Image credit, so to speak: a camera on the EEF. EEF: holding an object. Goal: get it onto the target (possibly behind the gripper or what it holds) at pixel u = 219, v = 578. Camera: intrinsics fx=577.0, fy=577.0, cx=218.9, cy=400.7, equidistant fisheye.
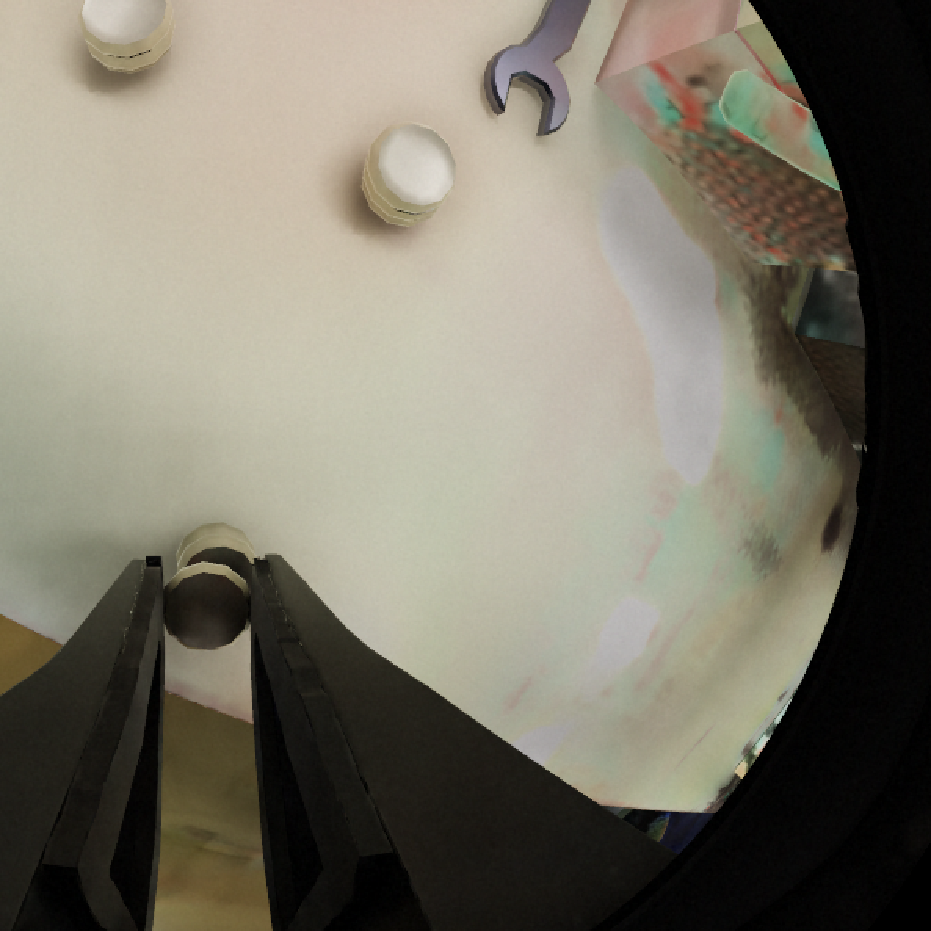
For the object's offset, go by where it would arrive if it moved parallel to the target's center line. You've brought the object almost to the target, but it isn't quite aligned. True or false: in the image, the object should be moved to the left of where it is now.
False
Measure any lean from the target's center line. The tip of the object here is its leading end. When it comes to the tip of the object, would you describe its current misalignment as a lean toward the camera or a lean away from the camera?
Away
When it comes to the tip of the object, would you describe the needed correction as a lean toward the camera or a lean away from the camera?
Toward
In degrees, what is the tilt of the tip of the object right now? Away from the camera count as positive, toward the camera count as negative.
+15°
